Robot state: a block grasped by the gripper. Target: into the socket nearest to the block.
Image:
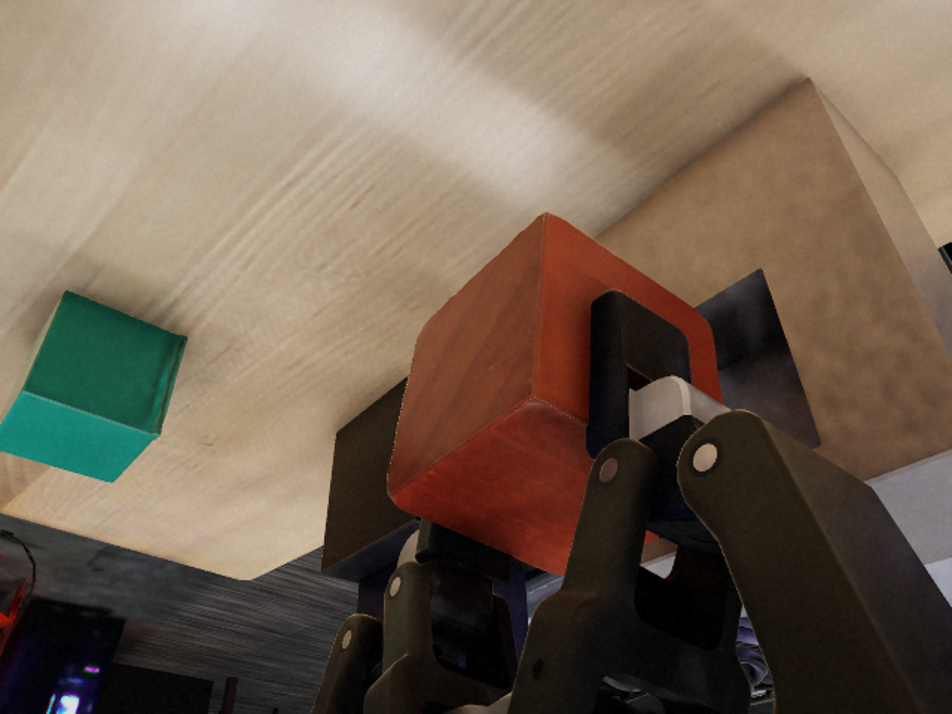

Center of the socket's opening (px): (695, 396)
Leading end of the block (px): (638, 450)
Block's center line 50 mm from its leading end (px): (466, 355)
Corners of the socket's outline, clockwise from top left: (604, 361), (761, 267), (823, 445), (629, 526)
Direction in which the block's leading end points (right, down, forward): [0.80, 0.45, 0.40]
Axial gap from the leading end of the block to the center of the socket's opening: 16 mm
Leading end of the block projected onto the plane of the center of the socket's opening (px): (679, 470)
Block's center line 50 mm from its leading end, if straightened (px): (477, 371)

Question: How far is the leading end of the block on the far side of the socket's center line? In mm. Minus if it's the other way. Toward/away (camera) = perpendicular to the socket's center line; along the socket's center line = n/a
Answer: -7

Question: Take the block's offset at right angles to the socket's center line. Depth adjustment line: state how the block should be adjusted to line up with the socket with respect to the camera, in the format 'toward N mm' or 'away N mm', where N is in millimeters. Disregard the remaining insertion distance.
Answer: away 7 mm

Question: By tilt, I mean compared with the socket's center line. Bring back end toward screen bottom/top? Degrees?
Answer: Toward screen bottom, 2°

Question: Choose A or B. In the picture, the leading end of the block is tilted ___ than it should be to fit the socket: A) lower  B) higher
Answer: A

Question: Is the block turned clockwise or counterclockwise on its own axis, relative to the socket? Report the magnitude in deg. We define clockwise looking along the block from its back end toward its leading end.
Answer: Clockwise, 1 deg

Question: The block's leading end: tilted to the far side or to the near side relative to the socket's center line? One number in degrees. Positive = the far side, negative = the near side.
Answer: -9
